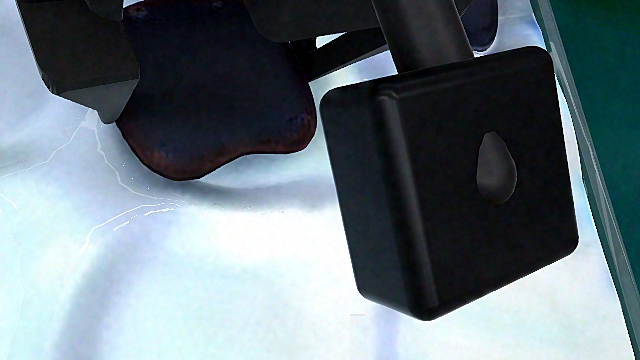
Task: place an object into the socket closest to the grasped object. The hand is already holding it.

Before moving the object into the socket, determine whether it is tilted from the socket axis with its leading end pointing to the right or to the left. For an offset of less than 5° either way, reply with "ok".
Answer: Left
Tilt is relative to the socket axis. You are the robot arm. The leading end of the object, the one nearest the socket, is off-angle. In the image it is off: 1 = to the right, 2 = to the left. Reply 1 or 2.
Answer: 2
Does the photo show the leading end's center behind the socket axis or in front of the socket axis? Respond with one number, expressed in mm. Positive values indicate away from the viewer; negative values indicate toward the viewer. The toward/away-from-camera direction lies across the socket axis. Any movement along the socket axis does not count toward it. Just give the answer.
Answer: -2.2
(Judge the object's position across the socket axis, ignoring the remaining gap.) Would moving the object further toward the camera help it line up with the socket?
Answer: No
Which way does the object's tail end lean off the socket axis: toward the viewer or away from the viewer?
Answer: Toward
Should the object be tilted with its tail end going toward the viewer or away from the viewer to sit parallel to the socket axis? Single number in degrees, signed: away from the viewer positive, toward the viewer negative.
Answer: +6
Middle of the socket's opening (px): (222, 99)
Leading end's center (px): (211, 83)
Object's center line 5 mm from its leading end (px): (214, 76)
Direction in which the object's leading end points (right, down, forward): [-0.36, 0.41, 0.84]
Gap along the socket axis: 11.6 mm
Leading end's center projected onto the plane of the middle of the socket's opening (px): (211, 103)
